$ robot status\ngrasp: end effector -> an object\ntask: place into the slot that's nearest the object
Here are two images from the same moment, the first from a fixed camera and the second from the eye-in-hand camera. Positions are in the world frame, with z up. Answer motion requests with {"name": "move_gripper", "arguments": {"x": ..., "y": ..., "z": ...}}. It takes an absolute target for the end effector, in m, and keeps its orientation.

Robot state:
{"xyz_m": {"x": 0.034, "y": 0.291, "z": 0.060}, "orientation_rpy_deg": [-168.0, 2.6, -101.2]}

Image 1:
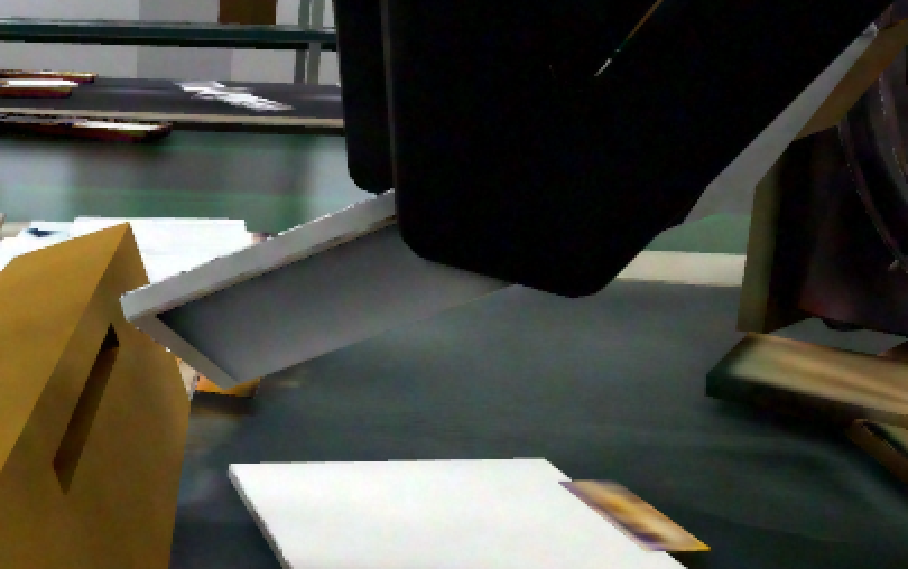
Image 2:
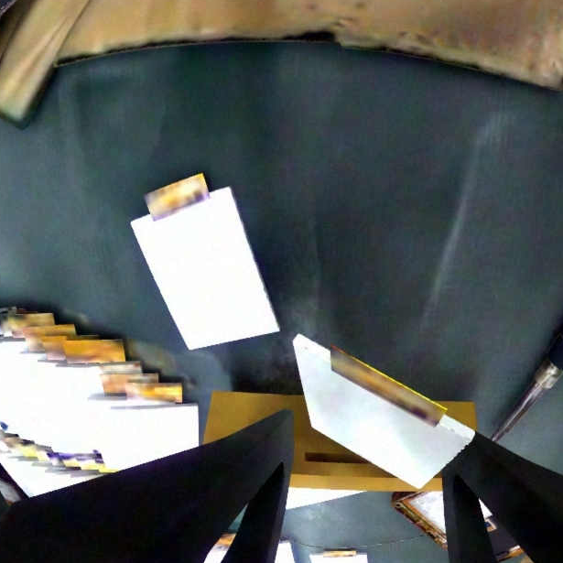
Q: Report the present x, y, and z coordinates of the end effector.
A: {"x": 0.034, "y": 0.291, "z": 0.060}
